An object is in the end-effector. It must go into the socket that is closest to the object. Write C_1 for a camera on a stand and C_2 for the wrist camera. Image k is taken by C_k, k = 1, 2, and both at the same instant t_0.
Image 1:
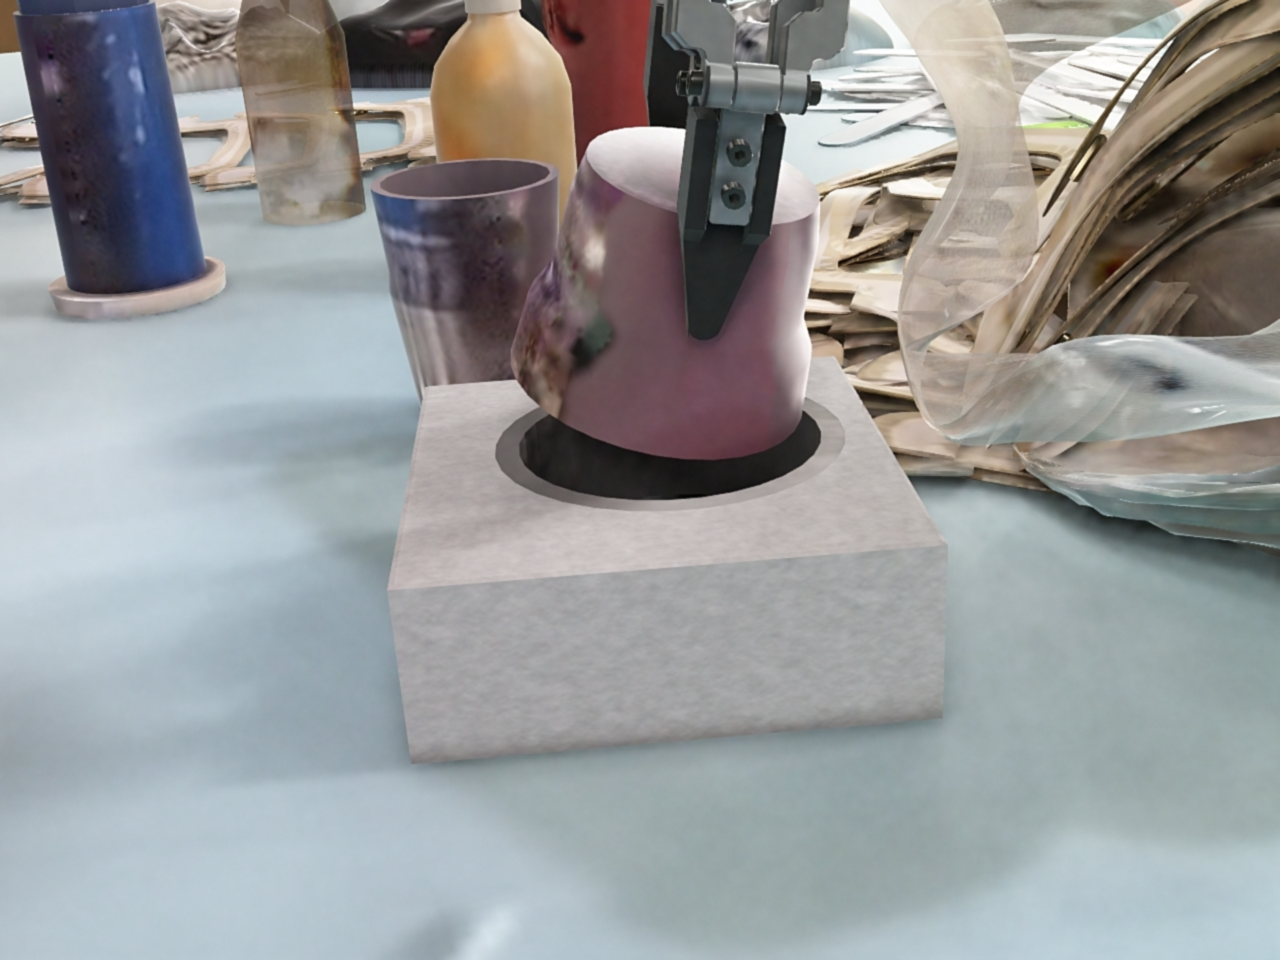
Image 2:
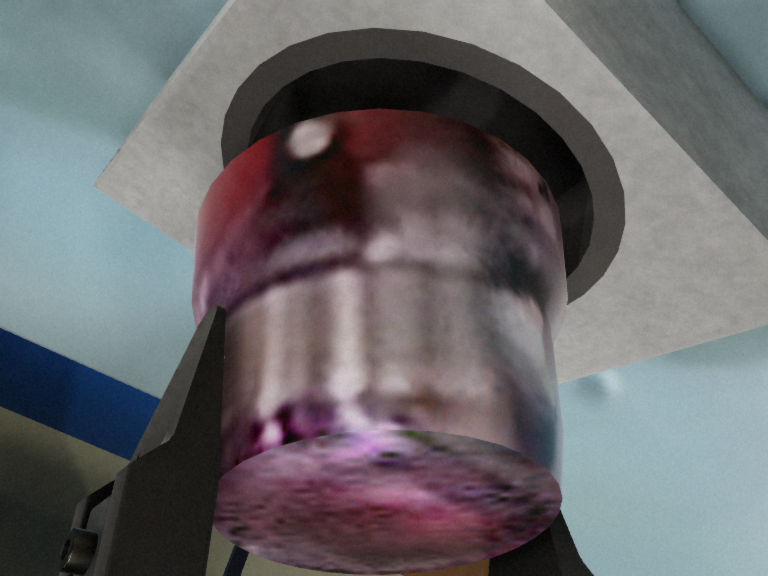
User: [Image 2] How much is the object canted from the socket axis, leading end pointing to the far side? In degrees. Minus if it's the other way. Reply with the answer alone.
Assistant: 7
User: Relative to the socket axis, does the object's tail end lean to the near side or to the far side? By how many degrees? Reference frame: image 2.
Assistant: Near side, 7°
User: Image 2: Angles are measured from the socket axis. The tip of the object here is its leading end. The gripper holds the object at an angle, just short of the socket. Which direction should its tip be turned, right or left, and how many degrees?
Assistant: Right, 15 degrees
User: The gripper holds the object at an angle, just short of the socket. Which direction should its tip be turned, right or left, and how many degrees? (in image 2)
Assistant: Right, 15 degrees
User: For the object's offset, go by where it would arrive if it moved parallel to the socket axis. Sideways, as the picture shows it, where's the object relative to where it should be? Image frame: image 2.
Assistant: Too far left
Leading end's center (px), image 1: (657, 377)
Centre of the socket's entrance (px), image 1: (669, 437)
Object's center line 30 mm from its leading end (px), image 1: (679, 281)
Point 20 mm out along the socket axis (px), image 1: (666, 370)
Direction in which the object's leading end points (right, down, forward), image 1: [-0.19, 0.83, 0.53]
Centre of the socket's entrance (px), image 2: (412, 209)
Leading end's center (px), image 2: (379, 259)
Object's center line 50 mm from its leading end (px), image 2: (383, 458)
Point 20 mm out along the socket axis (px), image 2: (391, 272)
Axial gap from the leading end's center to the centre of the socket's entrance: 1.71 cm
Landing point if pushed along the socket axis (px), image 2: (397, 206)
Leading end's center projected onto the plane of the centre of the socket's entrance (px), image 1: (660, 434)
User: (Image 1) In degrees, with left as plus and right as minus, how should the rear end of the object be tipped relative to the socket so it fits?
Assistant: +14°
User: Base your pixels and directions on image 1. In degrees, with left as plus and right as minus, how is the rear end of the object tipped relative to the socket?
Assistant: -14°
